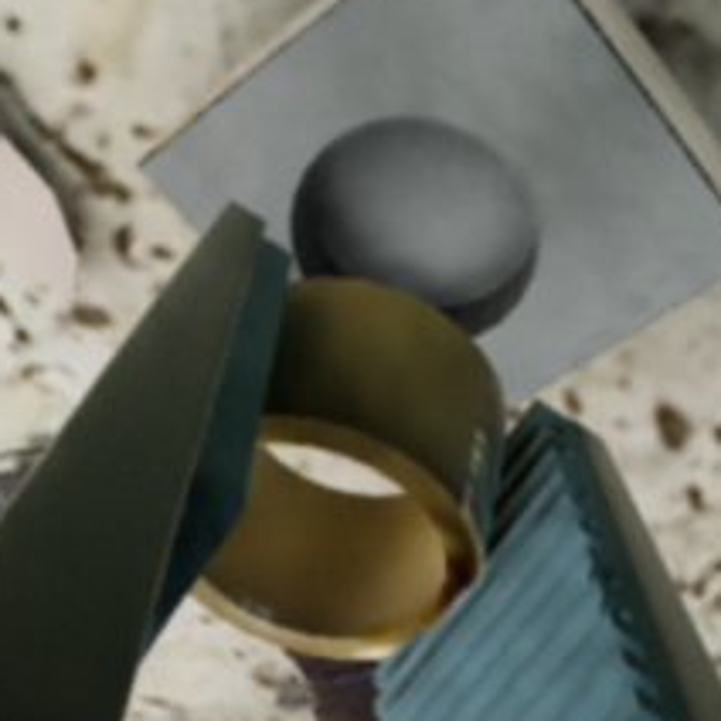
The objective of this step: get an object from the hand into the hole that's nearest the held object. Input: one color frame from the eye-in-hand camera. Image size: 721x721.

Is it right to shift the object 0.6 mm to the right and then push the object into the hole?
No. Tilt the object's back end 10° nearer to the camera, pivoting on its leading end. Then make that move, and guide it straight in.
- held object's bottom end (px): [355, 405]
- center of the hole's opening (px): [413, 236]
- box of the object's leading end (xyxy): [209, 277, 506, 515]
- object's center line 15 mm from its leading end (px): [314, 529]
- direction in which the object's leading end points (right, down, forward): [0.17, -0.68, 0.71]
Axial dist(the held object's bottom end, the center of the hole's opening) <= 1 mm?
no
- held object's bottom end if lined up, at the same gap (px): [362, 403]
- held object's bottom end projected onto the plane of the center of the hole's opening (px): [408, 237]
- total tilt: 10°
